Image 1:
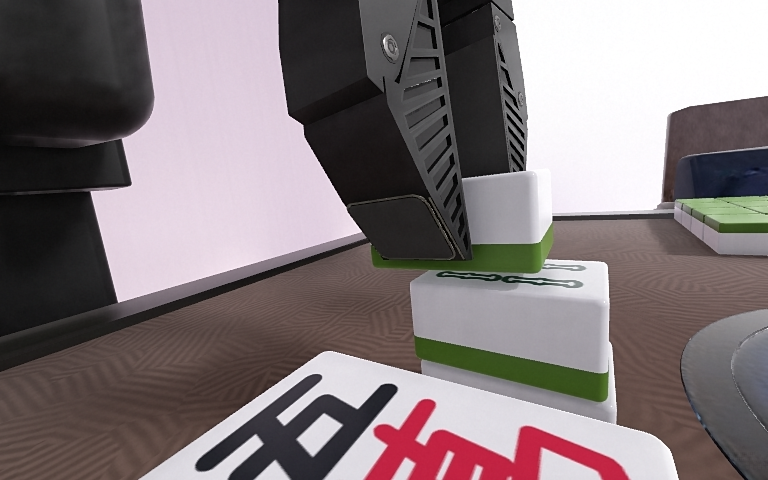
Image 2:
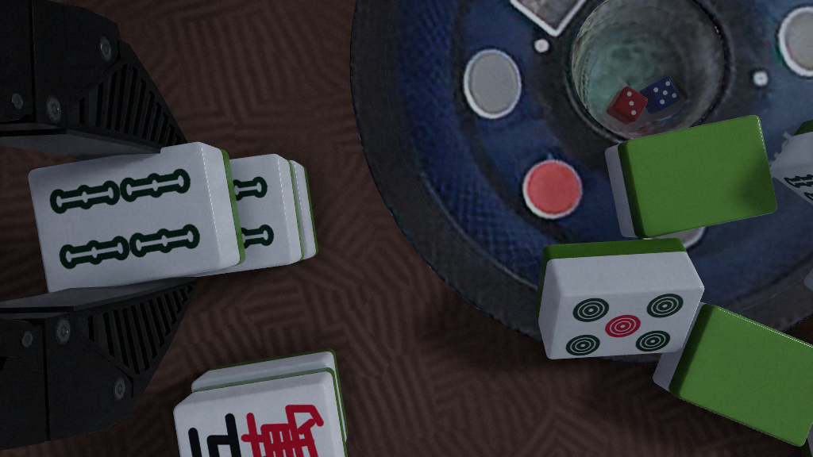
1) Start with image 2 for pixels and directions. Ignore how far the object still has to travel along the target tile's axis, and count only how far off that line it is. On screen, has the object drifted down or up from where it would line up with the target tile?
Down
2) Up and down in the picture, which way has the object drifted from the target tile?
Down
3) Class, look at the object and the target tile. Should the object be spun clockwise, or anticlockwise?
clockwise
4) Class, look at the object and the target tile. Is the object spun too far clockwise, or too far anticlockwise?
anticlockwise
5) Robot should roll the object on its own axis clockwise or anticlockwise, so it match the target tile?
clockwise
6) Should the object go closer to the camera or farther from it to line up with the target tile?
Closer
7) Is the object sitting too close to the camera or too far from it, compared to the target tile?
Too far
